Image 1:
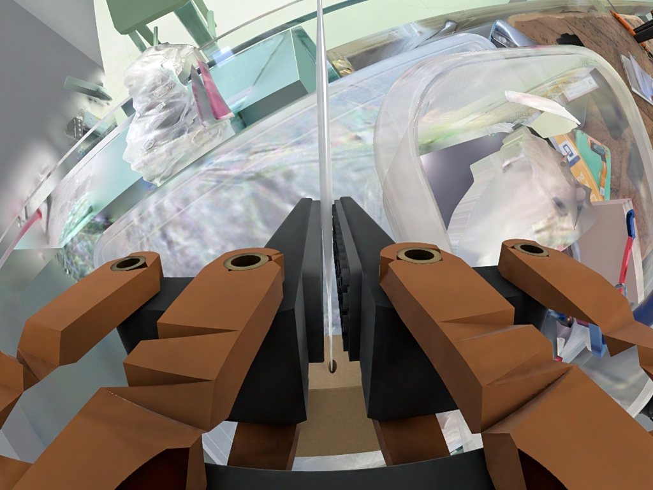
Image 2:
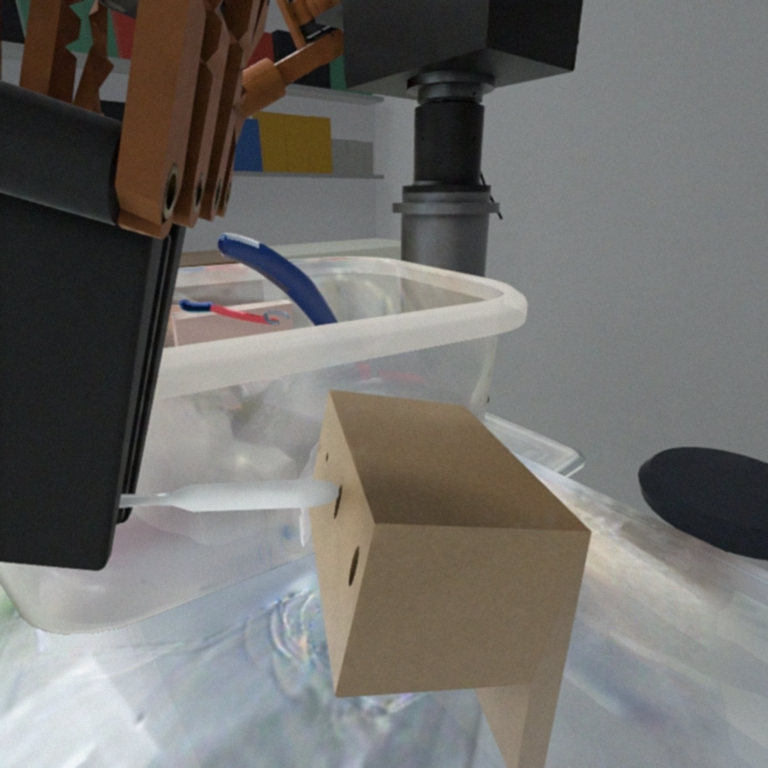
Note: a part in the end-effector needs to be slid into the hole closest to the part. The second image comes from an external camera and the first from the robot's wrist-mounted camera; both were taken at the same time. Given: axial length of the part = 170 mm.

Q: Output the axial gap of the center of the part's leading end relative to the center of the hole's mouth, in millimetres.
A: 0.5
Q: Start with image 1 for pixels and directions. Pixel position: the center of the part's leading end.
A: (331, 369)
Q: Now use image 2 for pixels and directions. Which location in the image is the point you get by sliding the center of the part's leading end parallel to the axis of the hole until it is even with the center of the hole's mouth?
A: (340, 492)
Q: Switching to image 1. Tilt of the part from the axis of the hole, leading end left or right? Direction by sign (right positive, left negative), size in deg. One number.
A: -1
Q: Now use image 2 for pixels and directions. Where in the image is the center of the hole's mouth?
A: (338, 501)
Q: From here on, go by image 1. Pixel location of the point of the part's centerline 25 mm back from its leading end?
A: (329, 311)
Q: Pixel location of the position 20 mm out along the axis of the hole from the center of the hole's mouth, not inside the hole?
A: (330, 324)
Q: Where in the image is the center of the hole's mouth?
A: (332, 366)
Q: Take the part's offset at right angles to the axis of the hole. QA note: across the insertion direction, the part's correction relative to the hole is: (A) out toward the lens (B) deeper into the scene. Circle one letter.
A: B
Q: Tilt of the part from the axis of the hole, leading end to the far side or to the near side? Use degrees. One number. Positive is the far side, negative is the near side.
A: -7
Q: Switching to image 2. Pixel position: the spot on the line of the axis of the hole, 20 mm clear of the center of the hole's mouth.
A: (247, 497)
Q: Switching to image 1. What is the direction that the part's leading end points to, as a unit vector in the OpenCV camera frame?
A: [0.03, 0.99, 0.11]
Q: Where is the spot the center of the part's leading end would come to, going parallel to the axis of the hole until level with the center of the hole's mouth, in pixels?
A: (331, 370)
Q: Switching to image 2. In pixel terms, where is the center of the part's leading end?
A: (338, 492)
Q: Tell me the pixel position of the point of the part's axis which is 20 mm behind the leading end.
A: (246, 496)
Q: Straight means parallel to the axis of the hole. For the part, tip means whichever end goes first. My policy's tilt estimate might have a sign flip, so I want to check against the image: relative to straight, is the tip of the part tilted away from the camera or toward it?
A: The tip is tilted toward the camera.
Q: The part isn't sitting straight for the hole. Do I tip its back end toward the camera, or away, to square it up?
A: Toward
